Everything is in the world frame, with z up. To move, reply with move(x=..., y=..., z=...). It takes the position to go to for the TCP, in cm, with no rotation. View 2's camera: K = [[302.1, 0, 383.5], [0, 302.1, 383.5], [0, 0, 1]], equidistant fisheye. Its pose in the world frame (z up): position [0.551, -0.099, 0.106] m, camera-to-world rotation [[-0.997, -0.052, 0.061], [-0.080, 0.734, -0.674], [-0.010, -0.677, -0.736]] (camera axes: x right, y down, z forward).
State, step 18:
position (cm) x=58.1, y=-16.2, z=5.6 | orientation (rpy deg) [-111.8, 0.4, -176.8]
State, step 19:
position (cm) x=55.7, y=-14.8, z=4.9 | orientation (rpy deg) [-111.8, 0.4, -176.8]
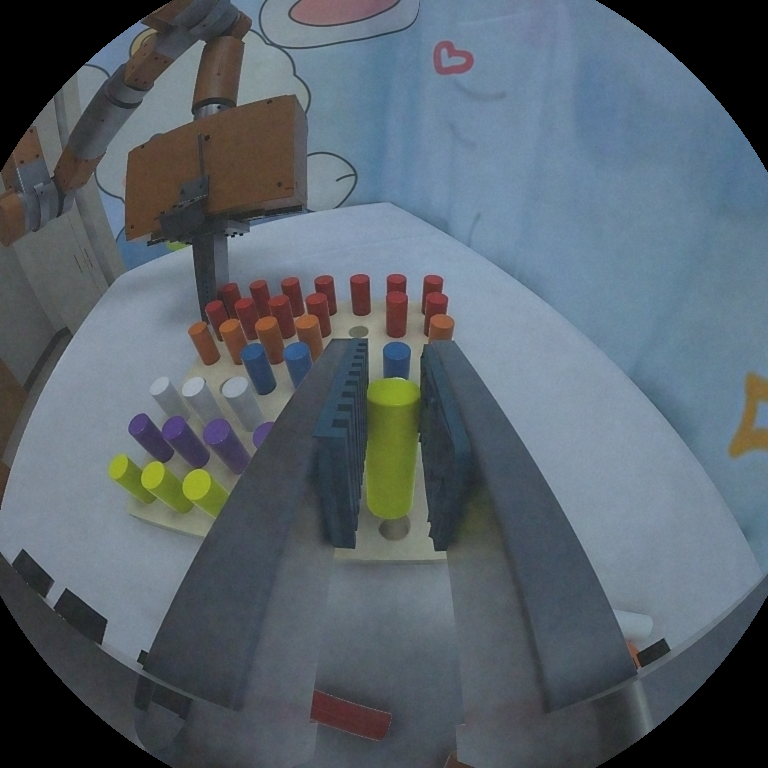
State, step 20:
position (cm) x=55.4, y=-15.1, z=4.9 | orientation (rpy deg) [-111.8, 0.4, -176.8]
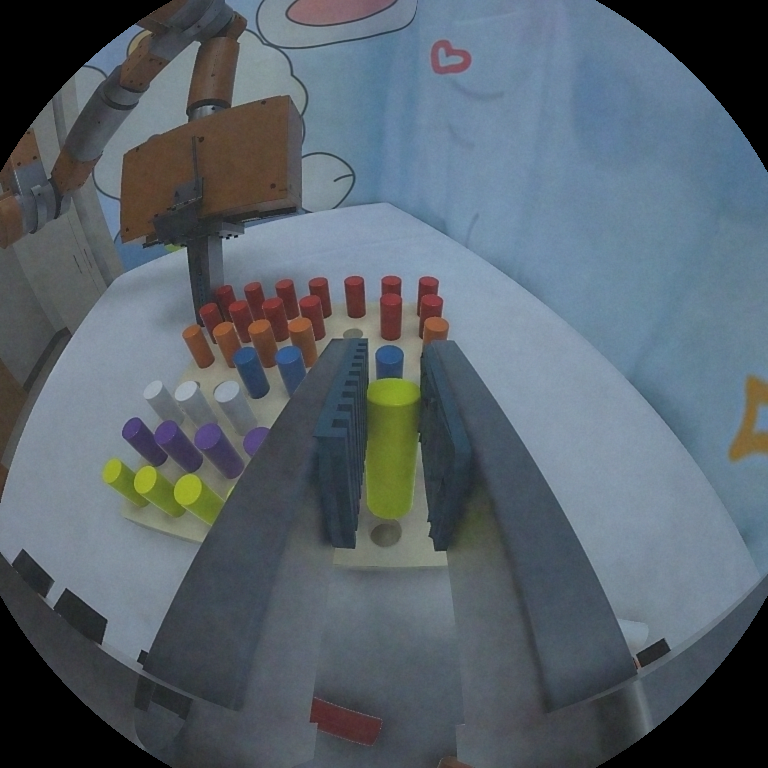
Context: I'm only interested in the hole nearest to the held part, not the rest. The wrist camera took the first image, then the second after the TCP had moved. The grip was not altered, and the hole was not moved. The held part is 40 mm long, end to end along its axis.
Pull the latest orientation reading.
[-111.8, 0.4, -176.8]

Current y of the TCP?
-15.1 cm

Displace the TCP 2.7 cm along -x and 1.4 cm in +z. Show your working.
Now at x=55.4, y=-15.1, z=4.9
Move by x=-2.7, y=0.0, z=1.4
x: 55.4 - 2.7 = 52.7
y: -15.1 + 0.0 = -15.1
z: 4.9 + 1.4 = 6.3
Answer: move(x=52.7, y=-15.1, z=6.3)
